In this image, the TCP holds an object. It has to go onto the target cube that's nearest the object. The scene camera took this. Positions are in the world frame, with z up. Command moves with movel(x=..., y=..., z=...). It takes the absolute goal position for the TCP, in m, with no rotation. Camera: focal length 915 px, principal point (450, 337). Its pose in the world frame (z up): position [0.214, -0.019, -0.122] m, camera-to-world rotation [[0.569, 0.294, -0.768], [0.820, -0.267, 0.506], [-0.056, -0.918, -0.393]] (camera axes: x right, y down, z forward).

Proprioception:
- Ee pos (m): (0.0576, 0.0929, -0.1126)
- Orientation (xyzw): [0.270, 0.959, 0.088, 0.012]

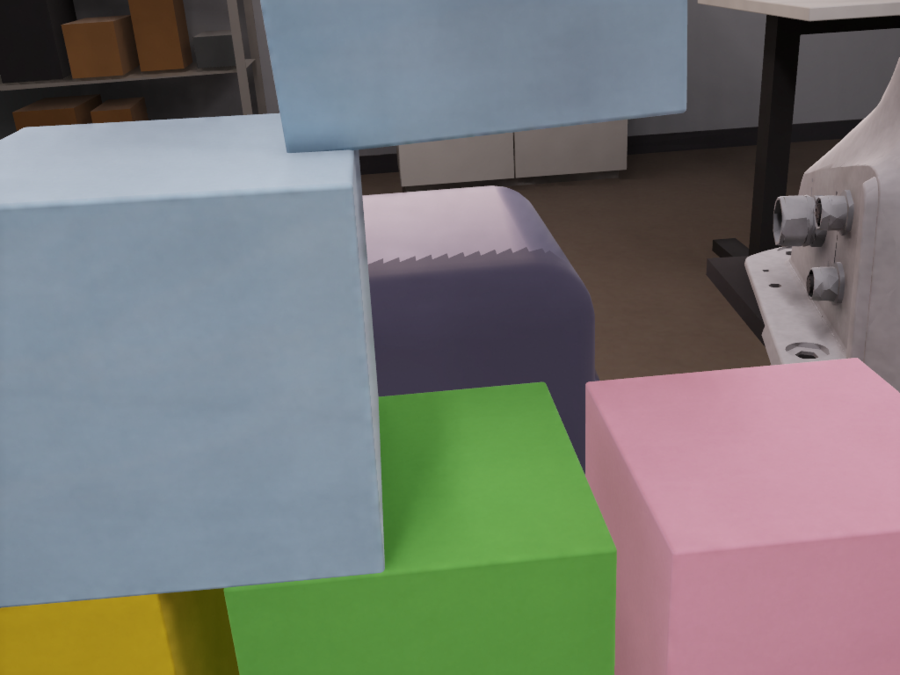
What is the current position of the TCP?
(0.0576, 0.0929, -0.1126)

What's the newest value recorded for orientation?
[0.270, 0.959, 0.088, 0.012]

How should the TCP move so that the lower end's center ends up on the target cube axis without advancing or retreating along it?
movel(x=0.0765, y=0.0775, z=-0.1126)

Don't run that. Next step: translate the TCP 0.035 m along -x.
movel(x=0.0226, y=0.0929, z=-0.1126)
